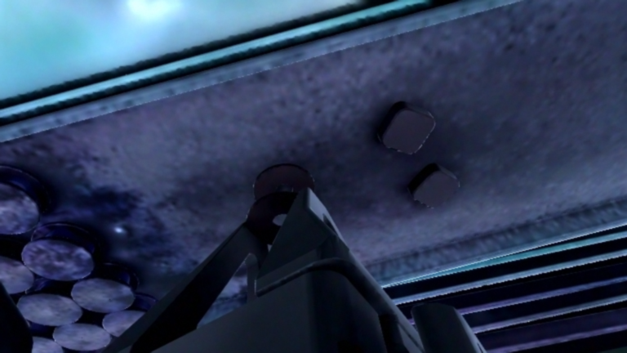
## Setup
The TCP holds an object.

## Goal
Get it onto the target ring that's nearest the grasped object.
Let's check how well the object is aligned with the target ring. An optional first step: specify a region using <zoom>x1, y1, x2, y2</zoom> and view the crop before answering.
<zoom>200, 110, 360, 270</zoom>
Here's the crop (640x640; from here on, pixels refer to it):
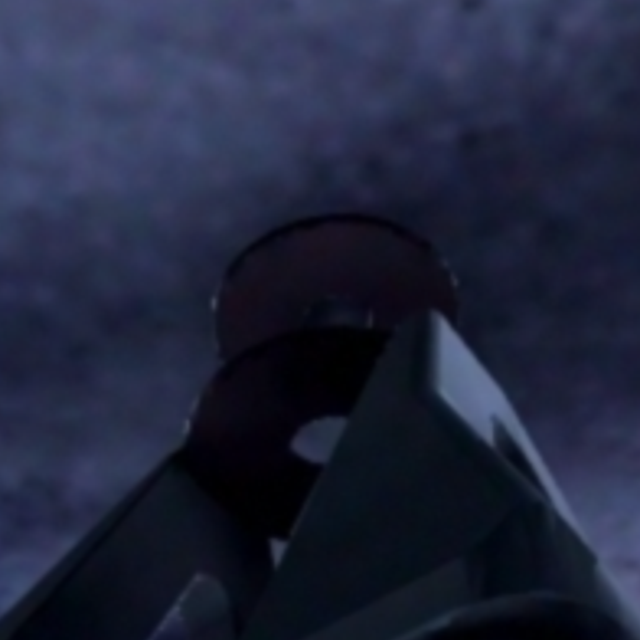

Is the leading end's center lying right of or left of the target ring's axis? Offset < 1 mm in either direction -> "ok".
left

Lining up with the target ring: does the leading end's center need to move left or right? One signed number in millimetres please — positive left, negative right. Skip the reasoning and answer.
-2.3

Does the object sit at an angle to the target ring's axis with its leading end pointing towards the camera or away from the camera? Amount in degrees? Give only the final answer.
0°

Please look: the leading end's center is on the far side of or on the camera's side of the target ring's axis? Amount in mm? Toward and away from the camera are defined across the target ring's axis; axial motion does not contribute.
camera's side, 5.1 mm

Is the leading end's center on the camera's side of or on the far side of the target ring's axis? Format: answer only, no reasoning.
camera's side

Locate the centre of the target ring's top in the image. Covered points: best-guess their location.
(337, 324)

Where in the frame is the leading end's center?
(329, 433)

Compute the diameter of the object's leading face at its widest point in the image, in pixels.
286 px

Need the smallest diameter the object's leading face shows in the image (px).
206 px

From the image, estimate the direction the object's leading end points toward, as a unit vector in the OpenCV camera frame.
[-0.13, -0.61, 0.78]

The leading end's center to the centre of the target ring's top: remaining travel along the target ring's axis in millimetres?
23.1 mm

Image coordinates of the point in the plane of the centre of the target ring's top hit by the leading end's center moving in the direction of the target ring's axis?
(314, 293)
